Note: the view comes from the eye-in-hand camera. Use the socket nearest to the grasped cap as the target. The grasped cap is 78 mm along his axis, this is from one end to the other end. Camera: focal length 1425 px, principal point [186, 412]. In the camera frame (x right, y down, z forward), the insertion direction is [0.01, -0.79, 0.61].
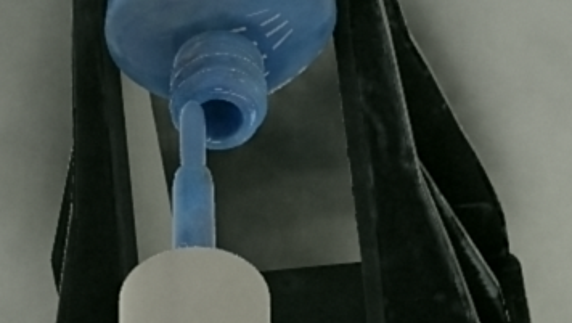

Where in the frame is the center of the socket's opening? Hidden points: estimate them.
[217, 119]
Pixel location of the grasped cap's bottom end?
[192, 104]
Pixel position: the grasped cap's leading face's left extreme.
[181, 104]
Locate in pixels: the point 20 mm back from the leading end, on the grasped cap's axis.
[193, 212]
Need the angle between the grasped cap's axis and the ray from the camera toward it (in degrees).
38
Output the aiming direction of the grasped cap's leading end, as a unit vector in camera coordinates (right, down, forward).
[0.00, -0.77, 0.63]
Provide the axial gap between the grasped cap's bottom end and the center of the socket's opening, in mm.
1.1
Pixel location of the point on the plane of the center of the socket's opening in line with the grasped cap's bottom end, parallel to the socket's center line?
[192, 99]
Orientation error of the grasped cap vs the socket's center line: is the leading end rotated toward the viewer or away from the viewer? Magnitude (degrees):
2° away
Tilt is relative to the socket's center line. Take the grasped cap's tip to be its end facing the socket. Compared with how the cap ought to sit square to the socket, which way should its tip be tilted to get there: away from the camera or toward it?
Toward it
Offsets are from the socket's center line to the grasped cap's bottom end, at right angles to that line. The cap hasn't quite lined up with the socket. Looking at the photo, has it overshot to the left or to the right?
It has overshot to the left.
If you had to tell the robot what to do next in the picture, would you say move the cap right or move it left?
I'd say move it right.
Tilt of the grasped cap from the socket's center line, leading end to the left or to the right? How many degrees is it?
1° left
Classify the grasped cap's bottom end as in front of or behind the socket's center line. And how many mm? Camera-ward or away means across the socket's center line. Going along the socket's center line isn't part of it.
3.3 mm in front
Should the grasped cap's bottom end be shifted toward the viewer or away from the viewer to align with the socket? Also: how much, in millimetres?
3.3 mm away
